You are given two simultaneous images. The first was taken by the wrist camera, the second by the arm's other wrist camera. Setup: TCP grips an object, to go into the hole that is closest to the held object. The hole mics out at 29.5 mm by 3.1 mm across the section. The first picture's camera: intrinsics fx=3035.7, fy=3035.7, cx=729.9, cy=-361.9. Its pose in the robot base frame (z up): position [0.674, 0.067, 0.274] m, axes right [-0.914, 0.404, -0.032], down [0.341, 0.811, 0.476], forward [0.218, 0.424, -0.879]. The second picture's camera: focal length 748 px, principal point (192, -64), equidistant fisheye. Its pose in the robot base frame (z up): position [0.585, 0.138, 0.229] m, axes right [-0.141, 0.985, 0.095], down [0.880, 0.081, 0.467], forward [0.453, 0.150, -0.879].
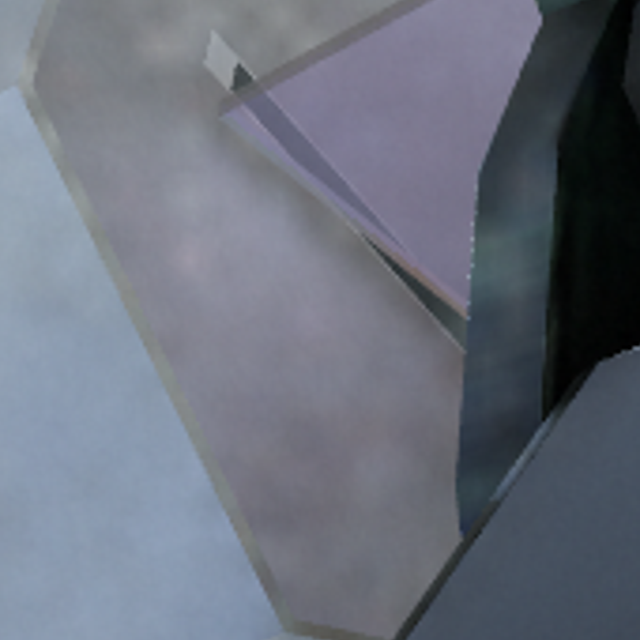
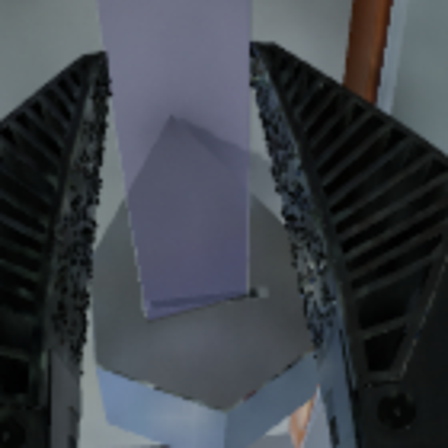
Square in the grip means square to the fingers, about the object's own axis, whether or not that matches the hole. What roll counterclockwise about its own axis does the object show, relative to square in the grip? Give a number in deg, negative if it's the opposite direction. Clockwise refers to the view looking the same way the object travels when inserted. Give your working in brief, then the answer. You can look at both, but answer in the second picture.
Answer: Across its leading end, its midline runs from (147, 320) to (247, 293)
Square in the fingers, that would run from (145, 310) to (250, 303)
So it's rolled about 14° counterclockwise
Final answer: 14

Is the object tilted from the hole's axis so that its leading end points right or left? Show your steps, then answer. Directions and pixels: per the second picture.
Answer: Leading end at (197, 307)
50 mm back along its center line: (189, 190)
If it were straight, that would be at (198, 184)
The difference has a component of 9.5 px left
At about 4.53 px/mm, that's 9.5 / 4.53 = 2.1 mm
Its tail end leans asin(2.1 / 50) = 2° that way, so its leading end points right
Final answer: right

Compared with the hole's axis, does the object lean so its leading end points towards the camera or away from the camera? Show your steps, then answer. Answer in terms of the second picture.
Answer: If it were straight, the object would be seen about 34° from end-on
It's seen about 31° from end-on
Its tail end leans 34 - 31 = 3° towards the camera, so its leading end points away from the camera
Final answer: away

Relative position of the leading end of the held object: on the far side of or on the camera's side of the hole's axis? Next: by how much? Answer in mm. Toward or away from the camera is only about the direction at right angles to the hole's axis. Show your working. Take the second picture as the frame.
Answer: The second picture: leading end at (197, 307), hole at (204, 299)
The first picture: leading end at (356, 220), hole at (362, 218)
Let g be the gap along the axis, d the offset away from the second picture's camera, and s the offset to the right in the second picture
s ≈ -1.8 mm
In the second picture it looks -2.3 mm out along the axis: 0.56 g + 0.83 d + 0.01 s = -2.3
In the first picture it looks -0.4 mm out along the axis: 0.89 g + 0.41 d + 0.19 s = -0.4
Solving: g = 1.7 mm, d = -3.9 mm
Final answer: camera's side, 3.9 mm

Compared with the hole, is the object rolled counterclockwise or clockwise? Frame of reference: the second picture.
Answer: counterclockwise

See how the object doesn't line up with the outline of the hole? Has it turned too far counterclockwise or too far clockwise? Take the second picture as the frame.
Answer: counterclockwise
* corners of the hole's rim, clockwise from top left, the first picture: (237, 60), (485, 339), (481, 370), (230, 89)
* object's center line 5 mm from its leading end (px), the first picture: (415, 189)
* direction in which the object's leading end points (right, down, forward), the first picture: [-0.82, 0.47, 0.32]
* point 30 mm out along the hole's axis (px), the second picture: (206, 232)
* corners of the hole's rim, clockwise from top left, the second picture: (150, 300), (256, 288), (259, 297), (151, 309)
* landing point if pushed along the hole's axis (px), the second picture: (197, 310)
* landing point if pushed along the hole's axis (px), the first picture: (335, 230)
